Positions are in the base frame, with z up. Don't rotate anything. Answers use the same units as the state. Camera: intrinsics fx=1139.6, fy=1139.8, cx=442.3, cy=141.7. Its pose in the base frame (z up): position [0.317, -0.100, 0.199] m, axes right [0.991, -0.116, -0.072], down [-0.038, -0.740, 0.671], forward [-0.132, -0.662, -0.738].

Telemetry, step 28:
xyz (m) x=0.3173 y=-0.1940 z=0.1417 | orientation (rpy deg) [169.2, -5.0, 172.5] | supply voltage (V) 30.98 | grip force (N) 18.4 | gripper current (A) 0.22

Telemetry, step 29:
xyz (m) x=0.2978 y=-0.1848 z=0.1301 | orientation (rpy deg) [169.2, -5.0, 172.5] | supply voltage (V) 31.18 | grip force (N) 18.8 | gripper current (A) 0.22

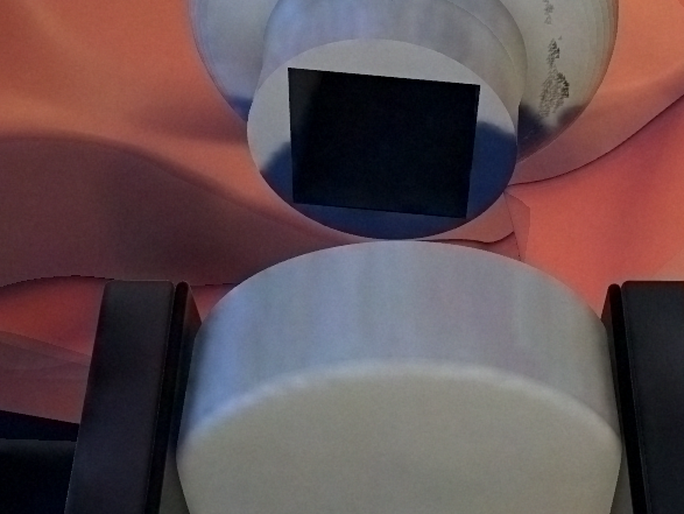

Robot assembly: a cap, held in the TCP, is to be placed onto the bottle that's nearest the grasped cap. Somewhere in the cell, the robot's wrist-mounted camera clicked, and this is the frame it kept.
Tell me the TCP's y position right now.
-0.1848
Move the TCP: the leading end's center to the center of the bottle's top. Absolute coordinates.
x=0.2922 y=-0.1840 z=0.0988
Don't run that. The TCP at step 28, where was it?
x=0.3173 y=-0.1940 z=0.1417
